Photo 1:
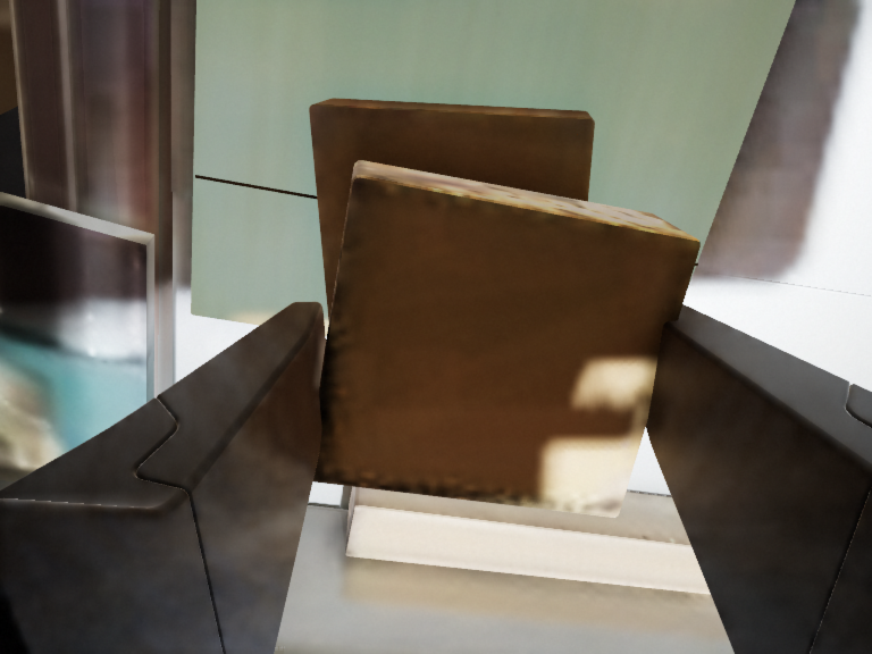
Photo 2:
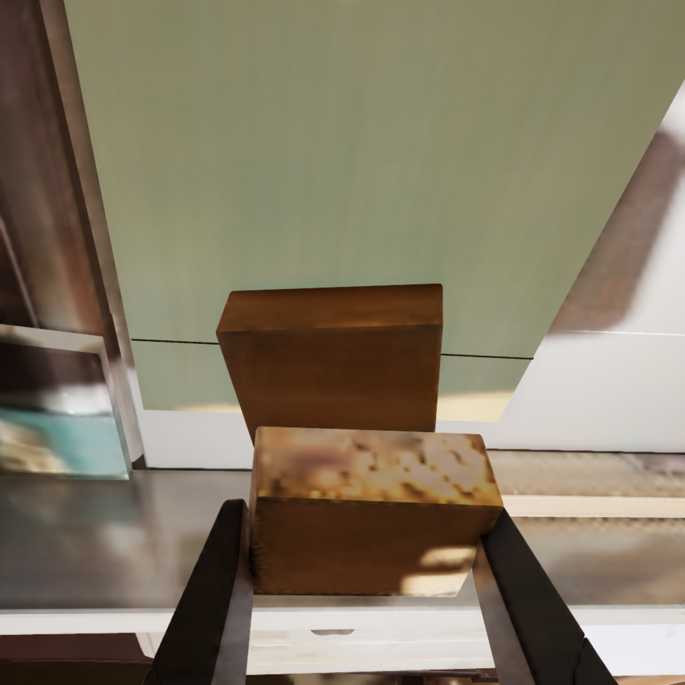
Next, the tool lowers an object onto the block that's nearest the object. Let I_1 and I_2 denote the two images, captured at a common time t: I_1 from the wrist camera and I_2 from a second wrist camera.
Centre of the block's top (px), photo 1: (453, 240)
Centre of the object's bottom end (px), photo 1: (479, 325)
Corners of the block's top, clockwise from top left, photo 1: (306, 106), (599, 100), (576, 353), (330, 360)
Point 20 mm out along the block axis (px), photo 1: (461, 291)
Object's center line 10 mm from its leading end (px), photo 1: (483, 359)
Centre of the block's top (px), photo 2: (337, 391)
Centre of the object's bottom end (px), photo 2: (357, 484)
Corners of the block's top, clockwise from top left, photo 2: (213, 333), (446, 313), (436, 437), (253, 452)
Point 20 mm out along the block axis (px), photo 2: (342, 470)
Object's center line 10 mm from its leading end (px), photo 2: (359, 528)
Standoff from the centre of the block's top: 20.4 mm
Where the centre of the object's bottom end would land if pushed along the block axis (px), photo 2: (351, 404)
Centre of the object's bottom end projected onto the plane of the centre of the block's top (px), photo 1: (469, 270)

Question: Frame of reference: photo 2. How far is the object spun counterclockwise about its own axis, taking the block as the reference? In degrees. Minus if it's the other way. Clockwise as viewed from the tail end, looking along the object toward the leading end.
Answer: -11.8

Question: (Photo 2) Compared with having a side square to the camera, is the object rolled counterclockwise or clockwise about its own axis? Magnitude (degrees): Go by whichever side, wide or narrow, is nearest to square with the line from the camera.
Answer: 10.2° clockwise

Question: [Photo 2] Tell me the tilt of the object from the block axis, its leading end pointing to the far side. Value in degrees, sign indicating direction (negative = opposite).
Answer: 0.5

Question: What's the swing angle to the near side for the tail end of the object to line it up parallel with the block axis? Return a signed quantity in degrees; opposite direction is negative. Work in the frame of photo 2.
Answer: -0.5

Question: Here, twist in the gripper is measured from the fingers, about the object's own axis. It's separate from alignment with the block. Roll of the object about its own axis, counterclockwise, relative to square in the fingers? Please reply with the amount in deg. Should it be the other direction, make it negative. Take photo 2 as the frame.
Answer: -11.2

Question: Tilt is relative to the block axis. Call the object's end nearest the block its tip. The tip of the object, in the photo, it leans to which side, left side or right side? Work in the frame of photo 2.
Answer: right

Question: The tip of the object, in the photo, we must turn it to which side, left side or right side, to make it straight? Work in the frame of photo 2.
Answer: left

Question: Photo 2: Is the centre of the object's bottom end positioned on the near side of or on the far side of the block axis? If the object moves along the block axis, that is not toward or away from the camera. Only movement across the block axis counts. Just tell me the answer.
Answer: Far side

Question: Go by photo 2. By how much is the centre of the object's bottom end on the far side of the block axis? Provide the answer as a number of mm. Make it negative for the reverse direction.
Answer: 5.7
